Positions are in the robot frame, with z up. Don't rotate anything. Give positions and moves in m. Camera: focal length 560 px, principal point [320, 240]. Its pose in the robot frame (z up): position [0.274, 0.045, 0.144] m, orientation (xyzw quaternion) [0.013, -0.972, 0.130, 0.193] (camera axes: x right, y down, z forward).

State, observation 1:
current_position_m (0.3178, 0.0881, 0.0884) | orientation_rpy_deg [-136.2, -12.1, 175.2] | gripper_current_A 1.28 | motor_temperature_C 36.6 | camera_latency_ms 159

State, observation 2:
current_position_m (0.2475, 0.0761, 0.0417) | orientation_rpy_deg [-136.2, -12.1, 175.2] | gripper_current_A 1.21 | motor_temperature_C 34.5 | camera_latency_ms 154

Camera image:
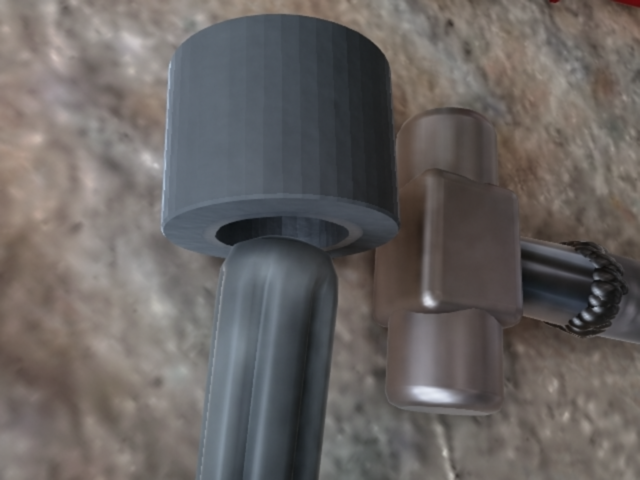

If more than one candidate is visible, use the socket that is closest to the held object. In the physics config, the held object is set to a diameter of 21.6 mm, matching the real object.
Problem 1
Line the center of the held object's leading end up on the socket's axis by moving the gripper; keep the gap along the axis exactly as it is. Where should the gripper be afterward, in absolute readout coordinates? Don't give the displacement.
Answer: (0.2461, 0.0761, 0.0372)
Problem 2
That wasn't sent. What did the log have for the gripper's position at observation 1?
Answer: (0.3178, 0.0881, 0.0884)
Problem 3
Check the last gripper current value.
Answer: 1.21 A
